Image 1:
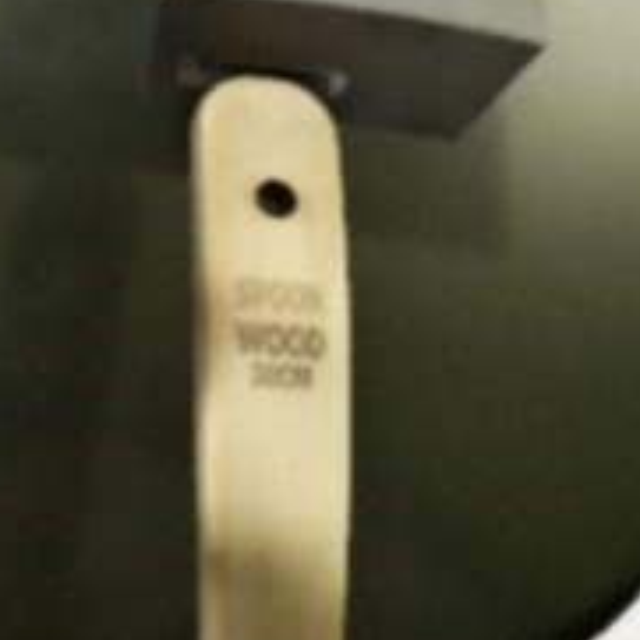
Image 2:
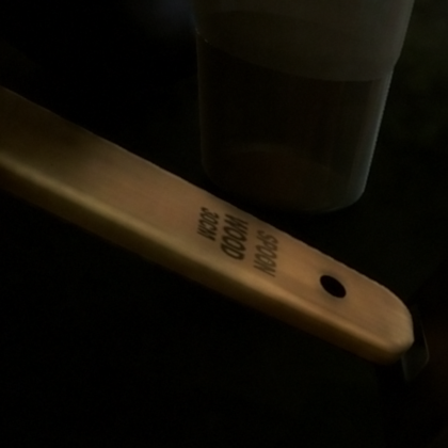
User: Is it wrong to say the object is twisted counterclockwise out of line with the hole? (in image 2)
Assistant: Yes
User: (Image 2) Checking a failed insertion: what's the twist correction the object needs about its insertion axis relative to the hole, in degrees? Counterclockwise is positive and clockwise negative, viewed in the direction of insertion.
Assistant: 8°
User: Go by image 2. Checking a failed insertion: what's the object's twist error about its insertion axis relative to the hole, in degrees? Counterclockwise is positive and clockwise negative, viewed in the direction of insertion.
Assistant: -8°
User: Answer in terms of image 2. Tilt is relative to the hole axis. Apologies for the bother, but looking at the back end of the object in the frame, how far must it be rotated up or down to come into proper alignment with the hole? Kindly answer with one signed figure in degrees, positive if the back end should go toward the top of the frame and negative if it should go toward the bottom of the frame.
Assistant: +4°
